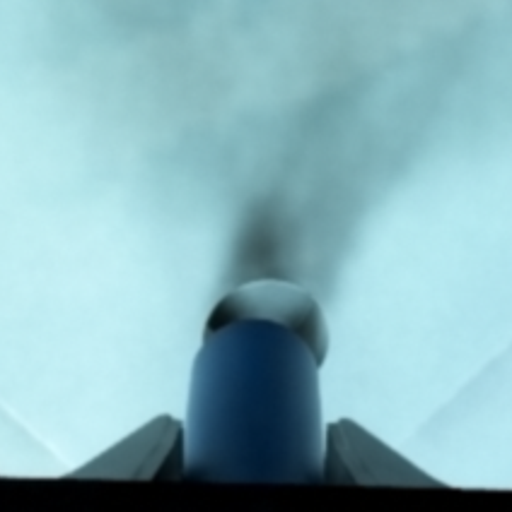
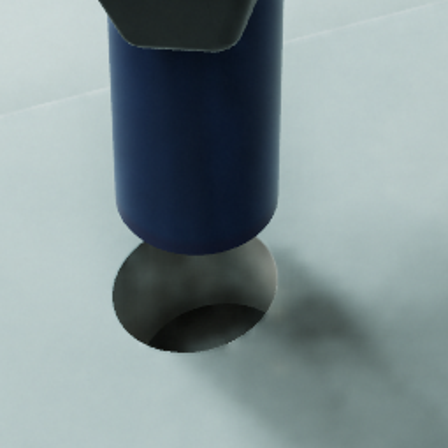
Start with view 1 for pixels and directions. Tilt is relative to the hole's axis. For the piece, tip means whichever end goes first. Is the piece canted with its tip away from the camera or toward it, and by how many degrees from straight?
Tip away from the camera, 8°
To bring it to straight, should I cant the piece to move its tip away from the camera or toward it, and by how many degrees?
Tip toward the camera, 8°
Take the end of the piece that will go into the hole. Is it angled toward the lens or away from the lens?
Away from the lens
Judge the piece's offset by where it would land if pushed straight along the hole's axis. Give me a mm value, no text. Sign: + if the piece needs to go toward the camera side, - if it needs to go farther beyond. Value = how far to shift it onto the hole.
-1.3
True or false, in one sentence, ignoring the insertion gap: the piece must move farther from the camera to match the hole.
True, it must move farther from the camera.
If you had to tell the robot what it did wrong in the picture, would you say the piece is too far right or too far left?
I'd say it's too far left.
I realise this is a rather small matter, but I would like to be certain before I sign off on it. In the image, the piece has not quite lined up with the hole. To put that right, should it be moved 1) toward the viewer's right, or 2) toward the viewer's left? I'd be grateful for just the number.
1
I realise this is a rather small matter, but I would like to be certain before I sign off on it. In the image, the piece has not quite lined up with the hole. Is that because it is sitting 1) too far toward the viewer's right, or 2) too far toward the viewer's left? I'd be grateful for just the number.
2
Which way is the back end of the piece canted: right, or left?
It's canted left.
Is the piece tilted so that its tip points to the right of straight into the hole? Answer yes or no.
yes
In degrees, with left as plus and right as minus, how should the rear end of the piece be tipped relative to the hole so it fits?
-5°
